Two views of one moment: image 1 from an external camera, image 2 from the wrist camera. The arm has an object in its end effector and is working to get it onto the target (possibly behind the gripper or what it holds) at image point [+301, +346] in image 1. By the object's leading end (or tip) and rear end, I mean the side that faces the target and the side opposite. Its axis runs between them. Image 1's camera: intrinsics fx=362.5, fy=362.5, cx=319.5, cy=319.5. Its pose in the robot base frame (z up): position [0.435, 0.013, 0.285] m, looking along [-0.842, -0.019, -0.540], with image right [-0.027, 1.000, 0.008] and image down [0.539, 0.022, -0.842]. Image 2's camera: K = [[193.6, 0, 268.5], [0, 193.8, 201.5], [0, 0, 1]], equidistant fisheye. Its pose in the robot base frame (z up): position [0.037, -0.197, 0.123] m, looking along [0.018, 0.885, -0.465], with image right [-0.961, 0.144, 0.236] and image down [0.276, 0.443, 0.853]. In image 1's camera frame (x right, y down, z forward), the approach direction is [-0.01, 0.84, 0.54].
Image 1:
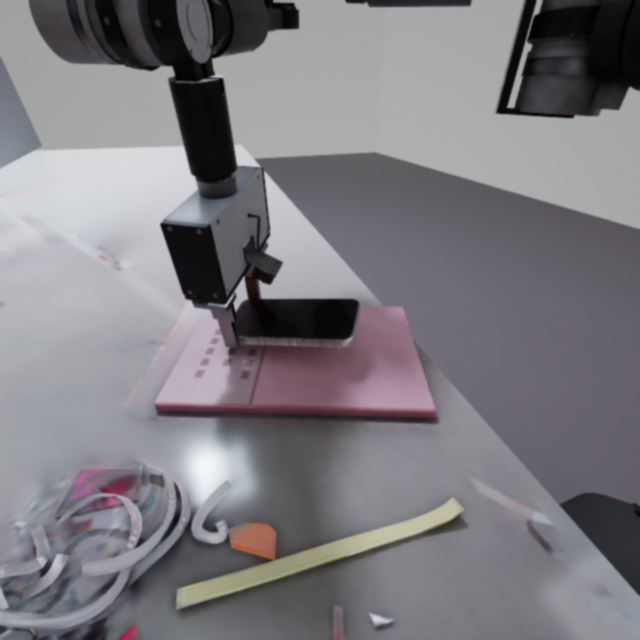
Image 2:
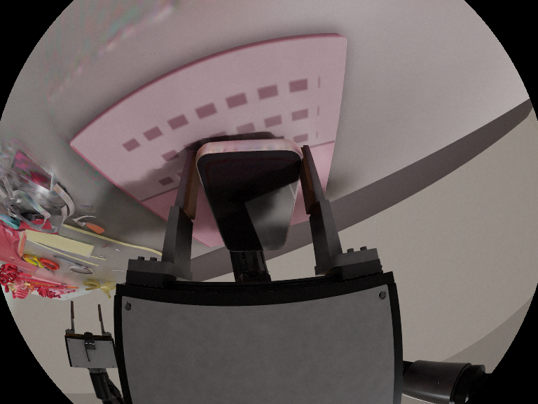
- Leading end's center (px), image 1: (293,324)
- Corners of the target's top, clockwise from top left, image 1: (210,302), (402,306), (437,412), (152,404)
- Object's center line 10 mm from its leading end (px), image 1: (292,318)
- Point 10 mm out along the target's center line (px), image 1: (300,339)
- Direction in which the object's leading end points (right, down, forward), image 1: [0.16, 0.75, 0.64]
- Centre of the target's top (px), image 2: (240,194)
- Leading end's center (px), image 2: (252,207)
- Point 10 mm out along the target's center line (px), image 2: (241,202)
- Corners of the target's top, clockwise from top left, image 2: (67,144), (348,36), (319,217), (208,247)
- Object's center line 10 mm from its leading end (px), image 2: (252,216)
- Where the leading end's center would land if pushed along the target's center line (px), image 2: (248,187)
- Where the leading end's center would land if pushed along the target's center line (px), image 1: (294,340)

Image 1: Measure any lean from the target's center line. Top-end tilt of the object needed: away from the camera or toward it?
The top end needs tilting 7° away from the camera.

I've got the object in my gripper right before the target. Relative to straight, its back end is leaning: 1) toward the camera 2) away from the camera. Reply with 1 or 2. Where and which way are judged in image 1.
1

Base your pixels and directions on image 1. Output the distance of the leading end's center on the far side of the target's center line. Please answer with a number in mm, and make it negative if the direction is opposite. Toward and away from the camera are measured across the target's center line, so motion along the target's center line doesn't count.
12.2

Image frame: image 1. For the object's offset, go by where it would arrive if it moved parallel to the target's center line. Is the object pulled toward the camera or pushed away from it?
pushed

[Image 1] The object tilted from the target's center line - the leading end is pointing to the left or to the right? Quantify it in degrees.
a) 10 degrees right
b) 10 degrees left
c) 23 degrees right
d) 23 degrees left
a

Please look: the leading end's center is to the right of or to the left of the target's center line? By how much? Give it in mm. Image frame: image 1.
8.2 mm left

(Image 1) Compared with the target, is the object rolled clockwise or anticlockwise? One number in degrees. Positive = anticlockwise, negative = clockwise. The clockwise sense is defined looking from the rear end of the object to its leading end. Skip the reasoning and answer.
-11

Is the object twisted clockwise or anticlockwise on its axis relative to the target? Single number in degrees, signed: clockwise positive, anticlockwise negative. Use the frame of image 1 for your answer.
11

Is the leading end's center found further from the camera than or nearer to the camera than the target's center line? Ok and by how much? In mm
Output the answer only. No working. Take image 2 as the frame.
11.0 mm nearer

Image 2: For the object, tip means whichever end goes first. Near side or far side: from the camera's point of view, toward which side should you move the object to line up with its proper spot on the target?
Far side
